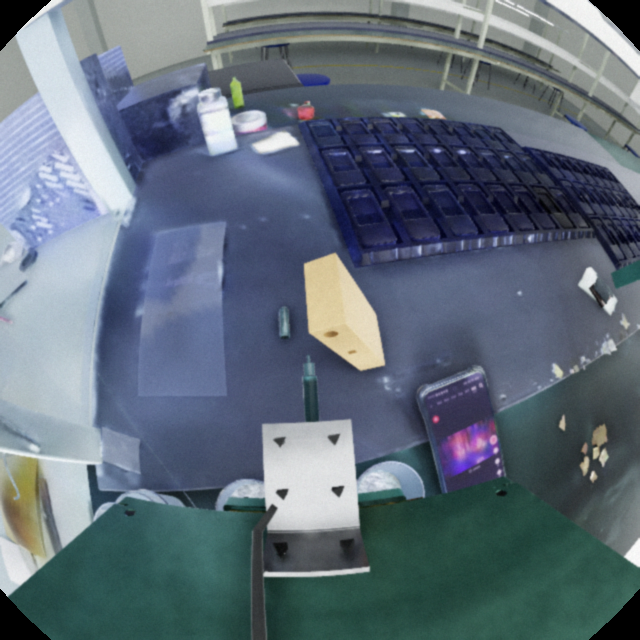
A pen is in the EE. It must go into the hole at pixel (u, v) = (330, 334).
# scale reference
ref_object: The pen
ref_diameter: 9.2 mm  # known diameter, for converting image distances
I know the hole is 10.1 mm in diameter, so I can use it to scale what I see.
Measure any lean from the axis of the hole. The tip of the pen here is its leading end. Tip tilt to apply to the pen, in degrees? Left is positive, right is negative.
+2°

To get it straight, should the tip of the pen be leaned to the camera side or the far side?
Lean it 14° to the far side.

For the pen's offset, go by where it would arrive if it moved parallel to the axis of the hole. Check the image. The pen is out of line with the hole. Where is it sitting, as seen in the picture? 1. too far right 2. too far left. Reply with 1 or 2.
2

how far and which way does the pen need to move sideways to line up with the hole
15.7 mm right
